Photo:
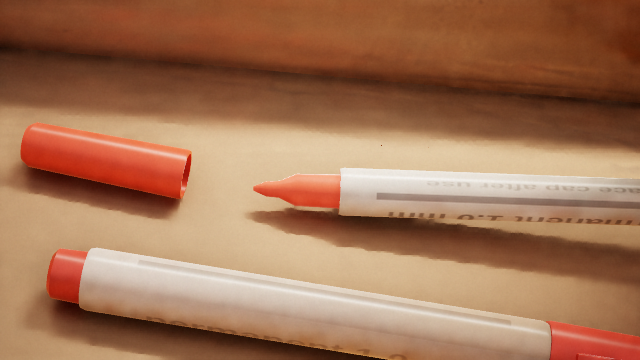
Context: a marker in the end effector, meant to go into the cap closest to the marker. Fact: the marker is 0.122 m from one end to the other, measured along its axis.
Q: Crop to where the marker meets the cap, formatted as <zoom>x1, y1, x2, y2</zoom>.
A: <zoom>120, 30, 390, 300</zoom>
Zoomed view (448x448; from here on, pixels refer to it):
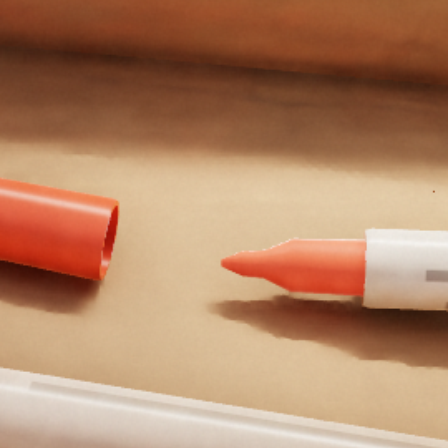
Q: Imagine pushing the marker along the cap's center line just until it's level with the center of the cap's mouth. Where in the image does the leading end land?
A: [109, 240]
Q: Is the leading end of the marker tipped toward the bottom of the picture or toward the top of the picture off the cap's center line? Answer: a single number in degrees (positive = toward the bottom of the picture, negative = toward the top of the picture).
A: 9
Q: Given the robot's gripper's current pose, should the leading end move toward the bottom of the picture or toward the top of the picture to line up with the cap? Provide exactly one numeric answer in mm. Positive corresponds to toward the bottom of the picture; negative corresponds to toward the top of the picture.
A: -0.1
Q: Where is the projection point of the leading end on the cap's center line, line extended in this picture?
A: [220, 262]
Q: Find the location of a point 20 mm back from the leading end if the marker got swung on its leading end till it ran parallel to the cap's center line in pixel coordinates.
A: [360, 290]
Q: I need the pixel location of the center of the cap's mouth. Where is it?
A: [109, 240]
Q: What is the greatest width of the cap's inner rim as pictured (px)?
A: 71 px
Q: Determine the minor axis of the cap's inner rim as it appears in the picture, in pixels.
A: 10 px
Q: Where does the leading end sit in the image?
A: [221, 262]
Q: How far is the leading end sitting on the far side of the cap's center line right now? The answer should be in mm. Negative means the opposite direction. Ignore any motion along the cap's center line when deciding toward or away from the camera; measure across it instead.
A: 0.4
